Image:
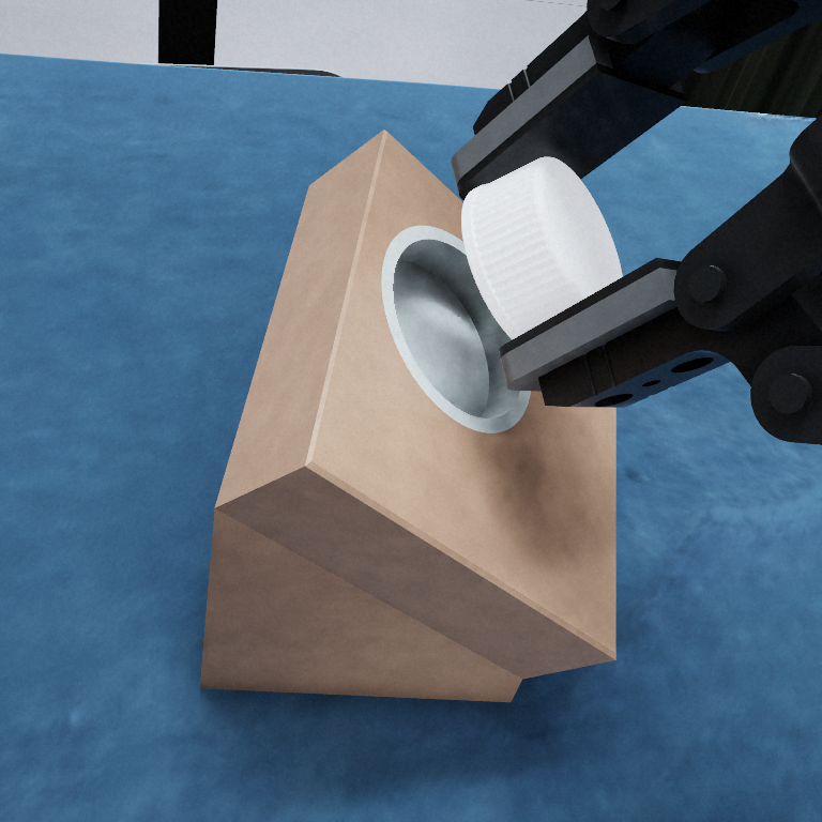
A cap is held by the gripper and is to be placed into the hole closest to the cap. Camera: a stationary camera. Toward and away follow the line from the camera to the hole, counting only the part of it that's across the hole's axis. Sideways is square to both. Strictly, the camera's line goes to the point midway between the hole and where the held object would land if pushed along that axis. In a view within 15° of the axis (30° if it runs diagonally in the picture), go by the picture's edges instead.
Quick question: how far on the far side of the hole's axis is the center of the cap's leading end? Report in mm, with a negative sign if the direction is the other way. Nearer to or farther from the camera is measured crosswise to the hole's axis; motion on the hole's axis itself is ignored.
-1.5
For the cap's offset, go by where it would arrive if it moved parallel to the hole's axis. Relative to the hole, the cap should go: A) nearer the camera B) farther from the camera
B
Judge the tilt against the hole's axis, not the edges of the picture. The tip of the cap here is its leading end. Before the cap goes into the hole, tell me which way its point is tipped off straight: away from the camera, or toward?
Toward
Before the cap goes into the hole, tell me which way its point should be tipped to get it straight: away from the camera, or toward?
Away
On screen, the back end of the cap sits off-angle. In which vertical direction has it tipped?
Down
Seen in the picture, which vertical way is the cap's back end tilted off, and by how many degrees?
Down, 4°
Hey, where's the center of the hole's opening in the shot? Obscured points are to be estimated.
(462, 327)
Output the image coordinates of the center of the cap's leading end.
(511, 271)
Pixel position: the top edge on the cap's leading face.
(474, 188)
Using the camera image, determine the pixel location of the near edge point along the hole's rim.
(412, 355)
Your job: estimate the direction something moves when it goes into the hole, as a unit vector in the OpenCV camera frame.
[-0.71, 0.34, 0.62]
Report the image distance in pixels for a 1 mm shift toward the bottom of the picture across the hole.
5.2
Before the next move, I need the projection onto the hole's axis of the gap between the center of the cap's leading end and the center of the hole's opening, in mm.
15.8
